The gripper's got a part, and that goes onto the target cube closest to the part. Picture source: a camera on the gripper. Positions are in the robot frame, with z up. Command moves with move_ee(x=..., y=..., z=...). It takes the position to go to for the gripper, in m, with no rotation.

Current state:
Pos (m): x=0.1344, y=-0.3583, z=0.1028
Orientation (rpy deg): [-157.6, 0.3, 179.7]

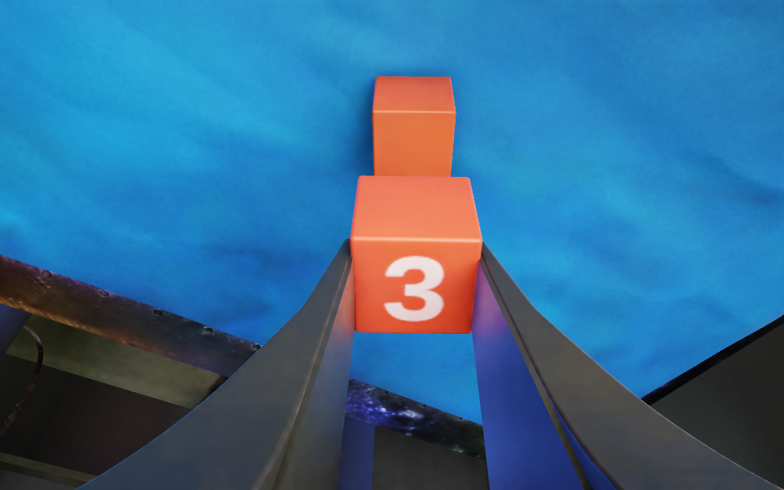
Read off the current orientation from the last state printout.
[-157.6, 0.3, 179.7]
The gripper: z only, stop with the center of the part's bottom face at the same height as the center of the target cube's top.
move_ee(x=0.1344, y=-0.3583, z=0.0474)
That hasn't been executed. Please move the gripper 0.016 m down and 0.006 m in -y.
move_ee(x=0.1344, y=-0.3643, z=0.0868)
